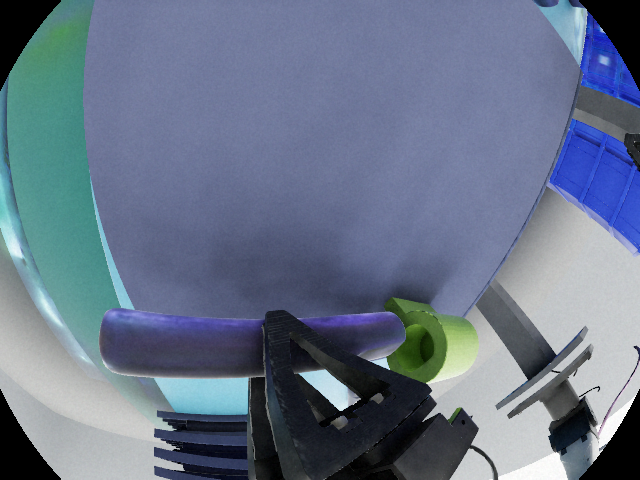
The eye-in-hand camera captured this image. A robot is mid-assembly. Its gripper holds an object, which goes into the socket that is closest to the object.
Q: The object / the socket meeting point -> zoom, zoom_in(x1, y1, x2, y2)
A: zoom_in(240, 210, 500, 470)
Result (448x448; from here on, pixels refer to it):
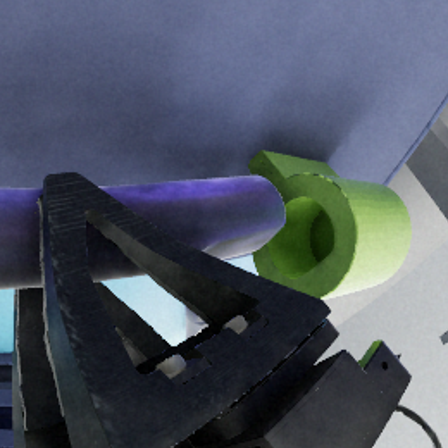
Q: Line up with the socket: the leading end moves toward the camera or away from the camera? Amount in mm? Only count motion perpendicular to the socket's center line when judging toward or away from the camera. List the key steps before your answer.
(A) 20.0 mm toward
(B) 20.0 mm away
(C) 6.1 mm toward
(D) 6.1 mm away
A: Leading end at (256, 213), socket at (299, 238)
Gap along the axis ≈ 5.2 mm
Pushed straight in, it lands at (264, 213)
Its miss has a component of 36.2 px away from the camera
Scale that way ≈ 1.81 px/mm
Offset = 36.2 / 1.81 = 20.0 mm
Final answer: A
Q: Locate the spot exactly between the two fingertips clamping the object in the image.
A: (45, 215)
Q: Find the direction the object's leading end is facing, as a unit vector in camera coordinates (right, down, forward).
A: [0.85, 0.13, 0.51]
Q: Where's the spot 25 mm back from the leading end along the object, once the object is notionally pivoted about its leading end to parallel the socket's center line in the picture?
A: (215, 210)
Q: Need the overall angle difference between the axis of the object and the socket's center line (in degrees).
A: 10
